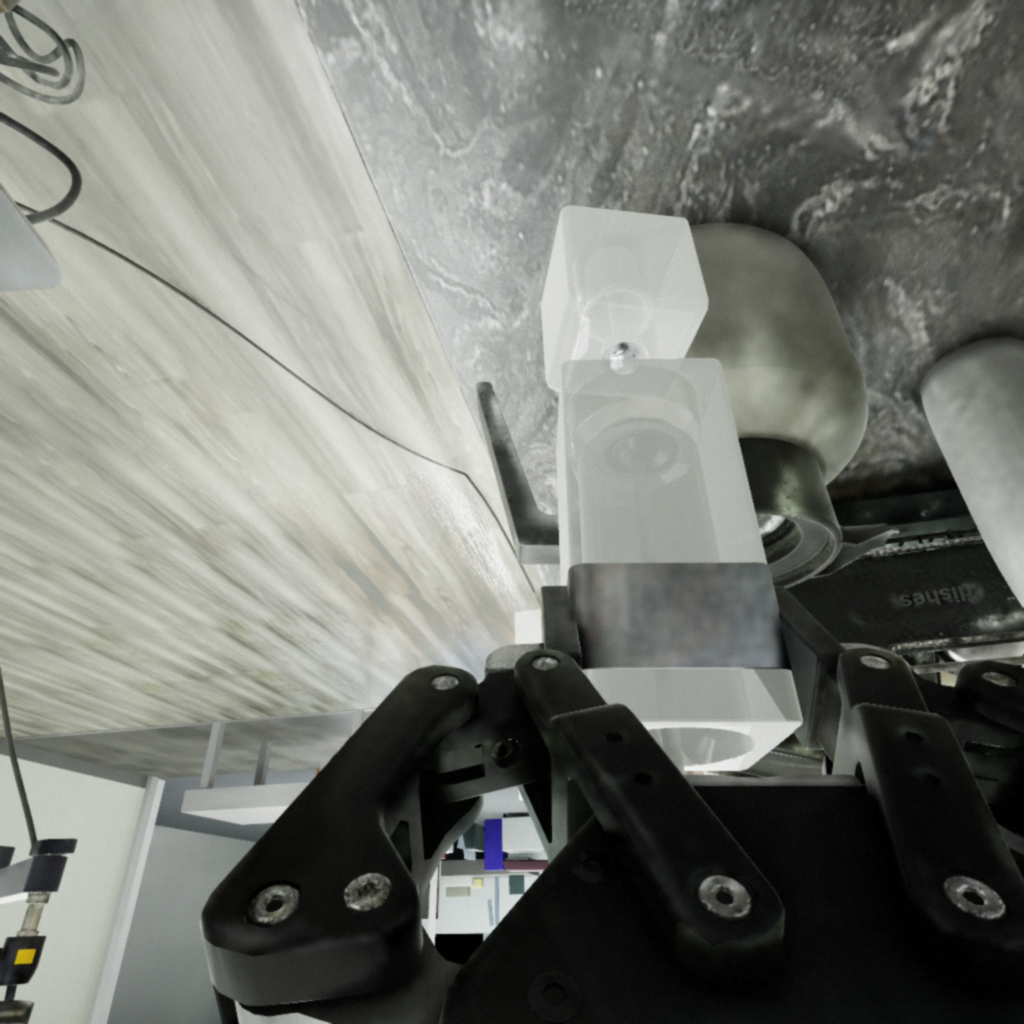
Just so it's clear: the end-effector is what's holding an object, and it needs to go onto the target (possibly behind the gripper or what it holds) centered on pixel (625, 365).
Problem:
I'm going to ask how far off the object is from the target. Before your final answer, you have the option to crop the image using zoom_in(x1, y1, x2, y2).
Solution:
zoom_in(530, 290, 790, 550)
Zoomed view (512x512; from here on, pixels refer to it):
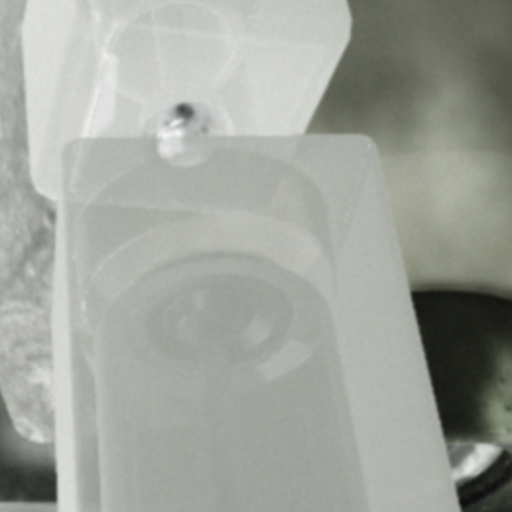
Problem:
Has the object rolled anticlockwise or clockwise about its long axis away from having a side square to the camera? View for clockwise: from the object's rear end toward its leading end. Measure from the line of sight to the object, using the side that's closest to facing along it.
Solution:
clockwise
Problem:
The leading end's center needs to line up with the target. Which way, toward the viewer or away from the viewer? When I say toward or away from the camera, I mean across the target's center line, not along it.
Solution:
away
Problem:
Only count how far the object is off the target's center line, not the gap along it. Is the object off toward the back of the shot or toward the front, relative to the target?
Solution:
Toward the front
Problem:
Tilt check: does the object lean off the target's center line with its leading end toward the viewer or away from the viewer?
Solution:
away
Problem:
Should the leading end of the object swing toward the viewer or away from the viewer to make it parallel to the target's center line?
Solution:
toward
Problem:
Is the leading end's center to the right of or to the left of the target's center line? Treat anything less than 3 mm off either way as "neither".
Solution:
neither
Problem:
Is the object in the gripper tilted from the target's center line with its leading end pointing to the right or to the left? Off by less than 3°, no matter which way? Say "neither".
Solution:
neither
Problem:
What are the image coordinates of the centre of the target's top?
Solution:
(187, 149)
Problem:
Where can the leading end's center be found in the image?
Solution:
(199, 239)
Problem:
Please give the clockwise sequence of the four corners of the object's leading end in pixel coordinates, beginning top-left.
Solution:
(60, 134), (380, 130), (315, 327), (50, 329)
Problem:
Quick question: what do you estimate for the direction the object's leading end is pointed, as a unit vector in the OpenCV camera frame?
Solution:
[0.01, -0.84, 0.55]
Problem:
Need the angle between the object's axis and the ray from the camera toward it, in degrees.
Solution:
49
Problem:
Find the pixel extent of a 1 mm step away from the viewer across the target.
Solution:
4.0
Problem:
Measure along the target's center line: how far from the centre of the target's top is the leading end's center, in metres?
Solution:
0.0223 m
